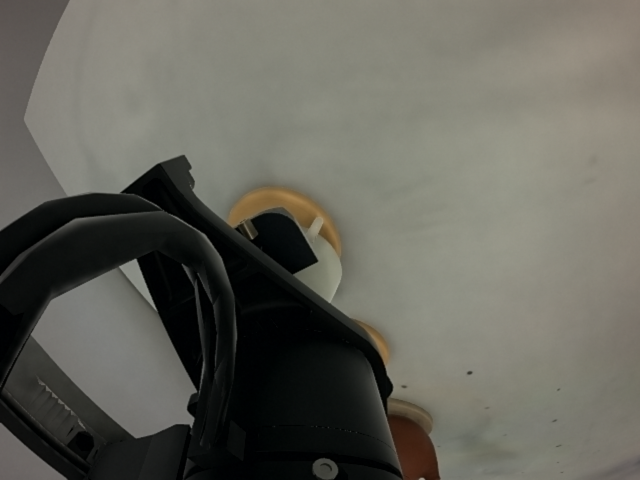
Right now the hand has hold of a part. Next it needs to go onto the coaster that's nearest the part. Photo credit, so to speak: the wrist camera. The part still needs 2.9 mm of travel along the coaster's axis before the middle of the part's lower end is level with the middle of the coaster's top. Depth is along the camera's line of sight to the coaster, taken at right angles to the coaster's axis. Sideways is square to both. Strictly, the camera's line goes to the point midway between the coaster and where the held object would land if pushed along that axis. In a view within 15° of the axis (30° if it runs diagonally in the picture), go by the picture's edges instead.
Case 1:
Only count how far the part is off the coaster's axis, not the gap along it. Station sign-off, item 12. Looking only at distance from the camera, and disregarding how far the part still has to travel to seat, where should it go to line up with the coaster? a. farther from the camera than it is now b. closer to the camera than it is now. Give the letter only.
b
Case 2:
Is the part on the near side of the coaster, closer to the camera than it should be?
No
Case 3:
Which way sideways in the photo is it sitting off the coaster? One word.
right
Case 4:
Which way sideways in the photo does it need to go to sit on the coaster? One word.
left
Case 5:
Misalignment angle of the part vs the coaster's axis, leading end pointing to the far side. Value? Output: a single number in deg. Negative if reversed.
1.7
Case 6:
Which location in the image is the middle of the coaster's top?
(278, 247)
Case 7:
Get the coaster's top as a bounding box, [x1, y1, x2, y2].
[226, 191, 338, 292]
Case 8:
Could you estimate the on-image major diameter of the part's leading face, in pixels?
92
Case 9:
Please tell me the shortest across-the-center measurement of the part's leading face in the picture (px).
70
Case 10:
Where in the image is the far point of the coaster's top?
(259, 281)
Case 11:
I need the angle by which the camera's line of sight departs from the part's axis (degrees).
41.1
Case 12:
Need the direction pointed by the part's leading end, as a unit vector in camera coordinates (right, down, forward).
[0.28, -0.51, 0.82]
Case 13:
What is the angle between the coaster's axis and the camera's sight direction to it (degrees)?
42.0
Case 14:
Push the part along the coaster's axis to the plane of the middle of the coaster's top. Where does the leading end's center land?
(298, 261)
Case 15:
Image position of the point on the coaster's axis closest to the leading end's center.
(277, 249)
